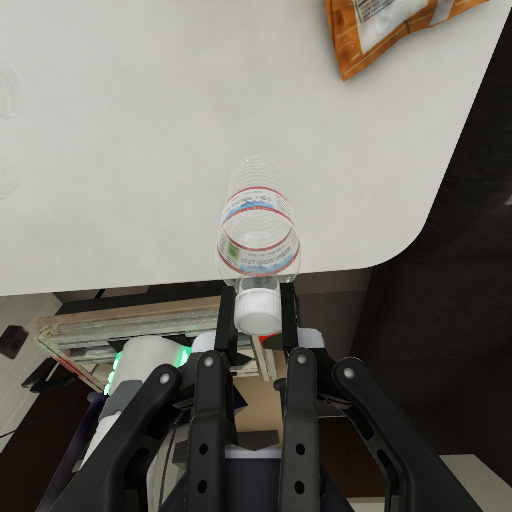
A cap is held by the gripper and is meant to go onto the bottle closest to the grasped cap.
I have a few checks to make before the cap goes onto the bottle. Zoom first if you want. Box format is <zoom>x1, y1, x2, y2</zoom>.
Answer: <zoom>220, 240, 320, 340</zoom>
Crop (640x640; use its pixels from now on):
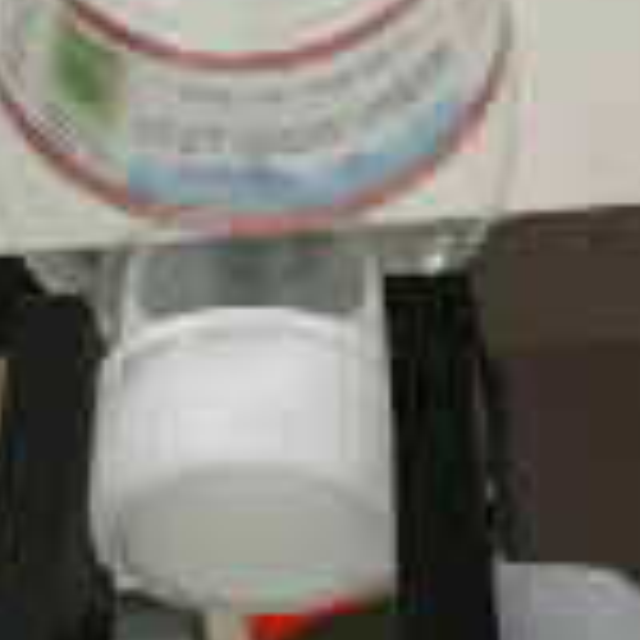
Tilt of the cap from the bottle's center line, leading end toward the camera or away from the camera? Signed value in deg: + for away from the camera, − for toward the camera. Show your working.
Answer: If it were straight, the cap would be seen about 50° from end-on
It's seen about 57° from end-on
Its tail end leans 57 - 50 = 7° away from the camera, so its leading end points toward the camera
Final answer: -7
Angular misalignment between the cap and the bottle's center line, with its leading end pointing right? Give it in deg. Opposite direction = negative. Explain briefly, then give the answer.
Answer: Leading end at (251, 397)
10 mm back along its center line: (250, 496)
If it were straight, that would be at (253, 488)
The difference has a component of 3.7 px left
At about 11.53 px/mm, that's 3.7 / 11.53 = 0.3 mm
Its tail end leans asin(0.3 / 10) = 2° that way, so its leading end points right
Final answer: 2
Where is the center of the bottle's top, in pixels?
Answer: (250, 303)
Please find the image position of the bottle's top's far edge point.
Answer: (252, 404)
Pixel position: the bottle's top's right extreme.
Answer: (403, 300)
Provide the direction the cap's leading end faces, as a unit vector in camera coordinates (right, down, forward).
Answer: [0.02, -0.72, 0.69]
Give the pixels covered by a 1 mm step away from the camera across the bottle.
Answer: 7.2
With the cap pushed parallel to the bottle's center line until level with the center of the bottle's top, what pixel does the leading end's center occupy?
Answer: (249, 307)
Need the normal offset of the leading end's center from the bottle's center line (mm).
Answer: 0.5 mm
